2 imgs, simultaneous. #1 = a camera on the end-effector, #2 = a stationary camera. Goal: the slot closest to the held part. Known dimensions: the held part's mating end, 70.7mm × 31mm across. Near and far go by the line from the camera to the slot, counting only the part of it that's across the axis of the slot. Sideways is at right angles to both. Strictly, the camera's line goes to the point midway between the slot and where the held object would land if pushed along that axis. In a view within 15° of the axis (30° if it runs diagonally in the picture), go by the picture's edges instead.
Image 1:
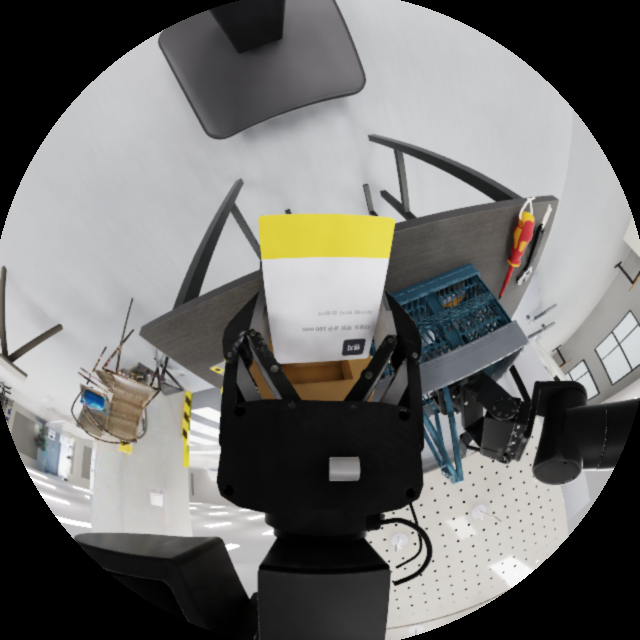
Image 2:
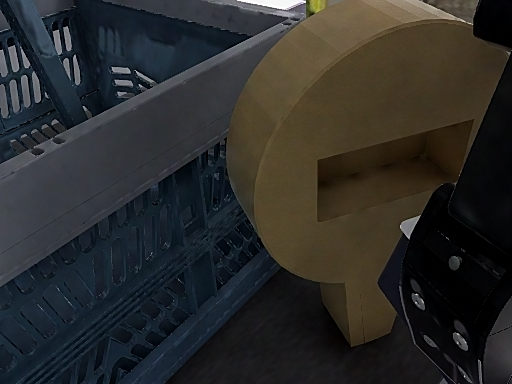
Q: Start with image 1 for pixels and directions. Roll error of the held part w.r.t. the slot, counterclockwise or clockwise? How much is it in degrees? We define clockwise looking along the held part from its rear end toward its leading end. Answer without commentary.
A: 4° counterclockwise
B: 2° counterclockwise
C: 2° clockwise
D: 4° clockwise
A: D

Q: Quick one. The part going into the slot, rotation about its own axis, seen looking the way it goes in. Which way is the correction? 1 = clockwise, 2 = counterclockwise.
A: 2

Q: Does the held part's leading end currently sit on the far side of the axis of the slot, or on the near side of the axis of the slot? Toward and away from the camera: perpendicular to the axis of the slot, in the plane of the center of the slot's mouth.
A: Near side

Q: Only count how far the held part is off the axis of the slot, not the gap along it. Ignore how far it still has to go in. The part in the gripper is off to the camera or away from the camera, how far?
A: To the camera, 4.2 mm.

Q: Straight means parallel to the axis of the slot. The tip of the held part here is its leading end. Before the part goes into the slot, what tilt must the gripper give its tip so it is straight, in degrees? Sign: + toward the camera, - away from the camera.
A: -10°

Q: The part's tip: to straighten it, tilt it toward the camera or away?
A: Away, by 10°.

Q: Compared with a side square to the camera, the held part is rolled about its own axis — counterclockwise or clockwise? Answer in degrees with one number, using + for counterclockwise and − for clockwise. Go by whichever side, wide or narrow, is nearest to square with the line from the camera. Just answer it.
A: 7

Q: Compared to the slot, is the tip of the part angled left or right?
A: Right.
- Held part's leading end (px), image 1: (320, 347)
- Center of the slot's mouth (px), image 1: (314, 367)
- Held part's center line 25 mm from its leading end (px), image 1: (321, 323)
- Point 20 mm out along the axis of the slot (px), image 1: (317, 357)
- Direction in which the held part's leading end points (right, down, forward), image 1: [-0.03, 0.79, 0.61]
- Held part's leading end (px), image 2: (464, 222)
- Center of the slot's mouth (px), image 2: (394, 171)
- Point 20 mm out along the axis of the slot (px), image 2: (424, 198)
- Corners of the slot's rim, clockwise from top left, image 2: (317, 159), (474, 118), (459, 181), (315, 223)
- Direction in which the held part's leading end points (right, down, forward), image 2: [-0.43, -0.69, 0.59]
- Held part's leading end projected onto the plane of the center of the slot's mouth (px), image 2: (397, 162)
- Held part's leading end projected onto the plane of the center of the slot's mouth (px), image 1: (314, 371)

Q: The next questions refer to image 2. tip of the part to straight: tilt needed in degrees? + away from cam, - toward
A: +12°
